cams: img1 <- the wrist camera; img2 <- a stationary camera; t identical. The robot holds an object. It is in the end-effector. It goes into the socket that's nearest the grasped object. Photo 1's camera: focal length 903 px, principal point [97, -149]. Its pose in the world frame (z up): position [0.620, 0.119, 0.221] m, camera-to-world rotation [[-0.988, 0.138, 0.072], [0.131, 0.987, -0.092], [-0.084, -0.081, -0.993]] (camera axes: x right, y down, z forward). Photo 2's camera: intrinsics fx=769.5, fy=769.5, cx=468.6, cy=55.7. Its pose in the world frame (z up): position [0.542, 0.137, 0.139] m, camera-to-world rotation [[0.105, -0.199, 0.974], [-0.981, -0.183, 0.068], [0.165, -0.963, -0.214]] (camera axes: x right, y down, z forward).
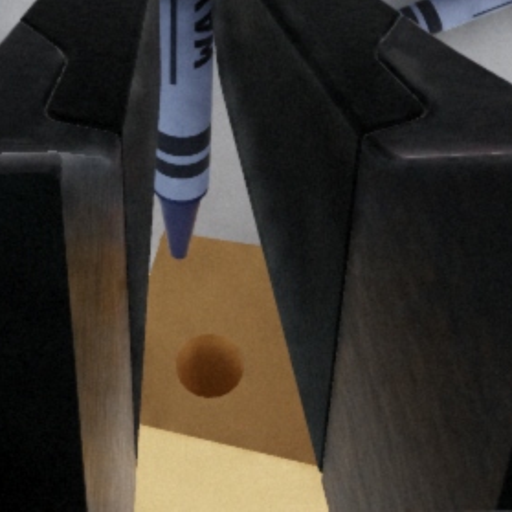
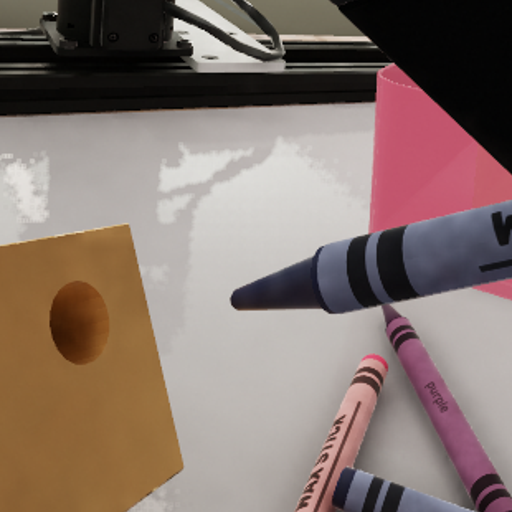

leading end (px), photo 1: [178, 254]
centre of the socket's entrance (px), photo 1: [209, 364]
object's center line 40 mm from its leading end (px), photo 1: [181, 24]
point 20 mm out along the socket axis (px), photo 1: [195, 270]
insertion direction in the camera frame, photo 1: [0.16, 0.90, 0.41]
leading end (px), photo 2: [234, 300]
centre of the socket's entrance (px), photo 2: [80, 322]
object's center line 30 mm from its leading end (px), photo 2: [455, 251]
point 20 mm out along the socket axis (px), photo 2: [222, 278]
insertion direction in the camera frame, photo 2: [-0.93, 0.32, 0.17]
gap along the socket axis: 19 mm
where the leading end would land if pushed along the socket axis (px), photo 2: [103, 339]
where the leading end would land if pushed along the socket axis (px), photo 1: [193, 342]
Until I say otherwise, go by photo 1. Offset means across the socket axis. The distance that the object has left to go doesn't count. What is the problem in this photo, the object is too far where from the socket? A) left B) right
A
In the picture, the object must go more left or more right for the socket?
More right
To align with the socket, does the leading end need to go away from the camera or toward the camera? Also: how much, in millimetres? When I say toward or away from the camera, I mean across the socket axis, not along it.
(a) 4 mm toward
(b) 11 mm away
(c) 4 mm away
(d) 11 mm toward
a
